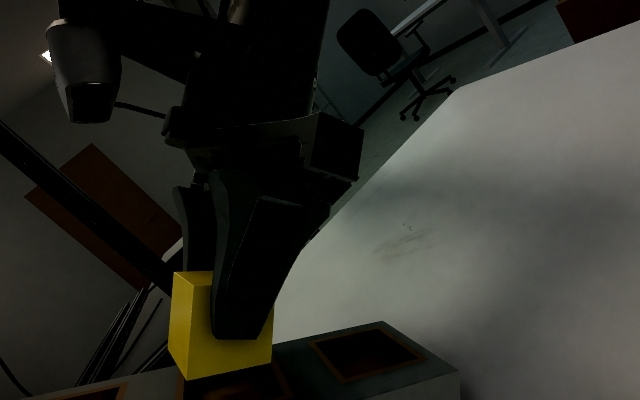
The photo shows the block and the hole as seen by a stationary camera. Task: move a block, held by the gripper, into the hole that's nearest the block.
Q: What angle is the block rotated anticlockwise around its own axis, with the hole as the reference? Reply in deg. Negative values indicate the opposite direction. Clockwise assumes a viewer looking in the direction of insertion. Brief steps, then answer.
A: Across its leading end, its midline runs from [175, 363] to [254, 349]
Matched to the hole, that would run from [174, 359] to [257, 352]
So it's rolled about 14° anticlockwise
Answer: +14
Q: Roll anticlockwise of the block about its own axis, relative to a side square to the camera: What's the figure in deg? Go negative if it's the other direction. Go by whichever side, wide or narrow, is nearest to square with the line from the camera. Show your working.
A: Across its leading end, its midline runs from [175, 363] to [254, 349]
Square to the camera, that would run from [175, 357] to [257, 353]
So it's rolled about 20° anticlockwise
Answer: +20
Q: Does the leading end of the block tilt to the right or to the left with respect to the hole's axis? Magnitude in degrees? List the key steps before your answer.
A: Leading end at [217, 355]
10 mm back along its center line: [219, 335]
If it were straight, that would be at [216, 336]
The difference has a component of 2.8 px to the right
At about 2.08 px/mm, that's 2.8 / 2.08 = 1.3 mm
Its rear end leans asin(1.3 / 10) = 7° that way, so its leading end points to the left
Answer: 7° left
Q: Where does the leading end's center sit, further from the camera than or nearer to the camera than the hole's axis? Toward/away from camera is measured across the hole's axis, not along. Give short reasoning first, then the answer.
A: Leading end at [217, 355], hole at [230, 382]
Gap along the axis ≈ 13.2 mm
Pushed straight in, it lands at [219, 381]
Its miss has a component of 3.6 px further from the camera
Scale that way ≈ 1.04 px/mm
Offset = 3.6 / 1.04 = 3.5 mm
Answer: Further
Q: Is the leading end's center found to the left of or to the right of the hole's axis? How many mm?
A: 5.5 mm left
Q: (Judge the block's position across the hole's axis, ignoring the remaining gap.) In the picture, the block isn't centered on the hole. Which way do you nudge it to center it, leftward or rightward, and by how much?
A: Rightward, 5.5 mm
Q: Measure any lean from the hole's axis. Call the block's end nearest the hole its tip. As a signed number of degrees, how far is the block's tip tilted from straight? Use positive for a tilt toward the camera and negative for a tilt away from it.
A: +3°
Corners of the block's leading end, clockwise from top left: [167, 349], [240, 337], [271, 362], [186, 381]
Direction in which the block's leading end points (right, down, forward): [-0.06, 1.00, -0.06]
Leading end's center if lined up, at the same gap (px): [229, 356]
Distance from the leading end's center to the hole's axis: 6.4 mm
